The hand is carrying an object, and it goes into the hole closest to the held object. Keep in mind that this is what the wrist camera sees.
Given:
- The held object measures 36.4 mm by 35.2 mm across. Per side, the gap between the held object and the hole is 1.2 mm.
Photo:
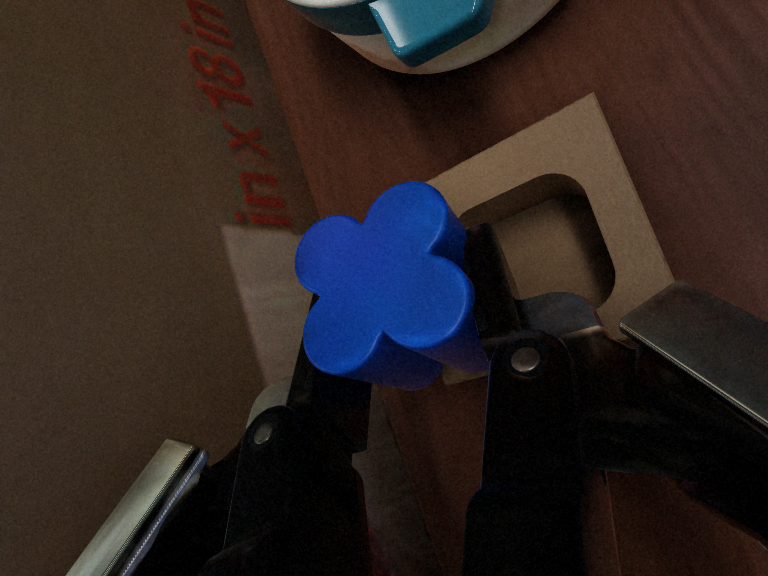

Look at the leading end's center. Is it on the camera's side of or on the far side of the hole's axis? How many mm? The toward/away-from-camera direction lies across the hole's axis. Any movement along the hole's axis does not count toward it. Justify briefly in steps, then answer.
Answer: Leading end at (436,318), hole at (523,257)
Gap along the axis ≈ 6.8 mm
Pushed straight in, it lands at (446,318)
Its miss has a component of 69.4 px away from the camera
Scale that way ≈ 3.48 px/mm
Offset = 69.4 / 3.48 = 19.9 mm
=> 19.9 mm to the far side
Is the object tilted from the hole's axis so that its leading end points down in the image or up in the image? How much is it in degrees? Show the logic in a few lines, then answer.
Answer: Leading end at (436,318)
30 mm back along its center line: (391,288)
If it were straight, that would be at (375,320)
The difference has a component of 33.8 px up in the image
At about 4.57 px/mm, that's 33.8 / 4.57 = 7.4 mm
Its tail end leans asin(7.4 / 30) = 14° that way, so its leading end points down in the image
=> 14 deg down
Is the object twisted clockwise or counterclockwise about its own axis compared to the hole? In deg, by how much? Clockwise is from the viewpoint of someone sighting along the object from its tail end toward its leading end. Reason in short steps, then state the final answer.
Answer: Across its leading end, its midline runs from (378,337) to (499,297)
Matched to the hole, that would run from (378,336) to (500,299)
So it's rolled about 1° counterclockwise
=> 1 deg counterclockwise
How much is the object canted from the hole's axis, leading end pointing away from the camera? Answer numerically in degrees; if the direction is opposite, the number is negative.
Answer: +5
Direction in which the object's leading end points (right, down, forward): [0.43, 0.28, 0.86]
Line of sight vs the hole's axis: 16 deg
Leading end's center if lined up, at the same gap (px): (516,254)
